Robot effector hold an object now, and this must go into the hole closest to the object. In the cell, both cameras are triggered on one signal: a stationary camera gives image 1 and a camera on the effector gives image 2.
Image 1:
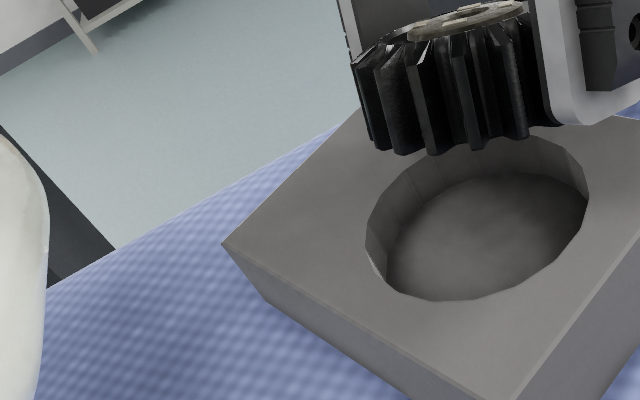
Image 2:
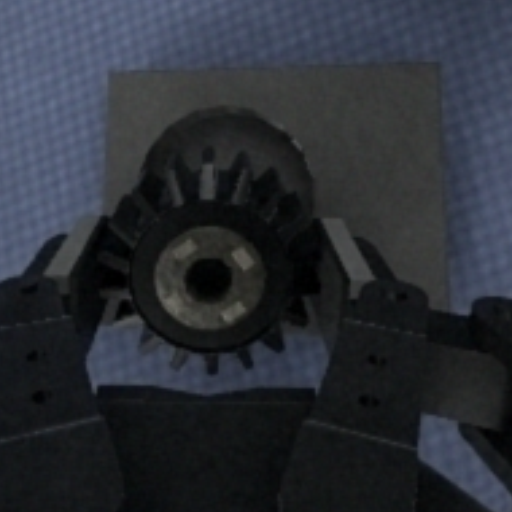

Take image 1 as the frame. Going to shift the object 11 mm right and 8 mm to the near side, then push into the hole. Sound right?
Not yet. That move goes the wrong way. Tilt the object's rear end 9.4° left and 20.1° to the near side, pivoting on its leading end. Move the object 11 mm left and 8 mm to the near side. Then guide it straight in.
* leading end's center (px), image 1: (483, 114)
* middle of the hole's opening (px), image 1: (469, 209)
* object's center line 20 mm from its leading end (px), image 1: (465, 26)
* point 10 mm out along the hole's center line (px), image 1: (456, 179)
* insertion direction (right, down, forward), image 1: [0.43, 0.69, 0.59]
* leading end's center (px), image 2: (210, 243)
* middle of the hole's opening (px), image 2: (223, 193)
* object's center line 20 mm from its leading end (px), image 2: (209, 275)
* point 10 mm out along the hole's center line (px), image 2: (217, 191)
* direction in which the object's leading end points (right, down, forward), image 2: [0.00, -0.19, 0.98]
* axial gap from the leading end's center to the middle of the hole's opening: 18 mm
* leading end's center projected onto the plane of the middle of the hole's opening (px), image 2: (221, 241)
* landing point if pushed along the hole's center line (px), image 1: (504, 170)

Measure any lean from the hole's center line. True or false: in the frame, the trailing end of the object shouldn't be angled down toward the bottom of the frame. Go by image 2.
True

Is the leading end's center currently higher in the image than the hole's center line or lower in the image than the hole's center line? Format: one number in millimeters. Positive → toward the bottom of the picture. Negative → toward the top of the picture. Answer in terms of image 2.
14

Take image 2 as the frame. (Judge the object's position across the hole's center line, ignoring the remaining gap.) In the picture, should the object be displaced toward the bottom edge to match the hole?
No

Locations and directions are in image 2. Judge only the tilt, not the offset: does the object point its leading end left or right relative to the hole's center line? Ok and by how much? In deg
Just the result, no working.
left, 9.2°

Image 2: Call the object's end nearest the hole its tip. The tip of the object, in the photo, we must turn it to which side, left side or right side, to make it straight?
right
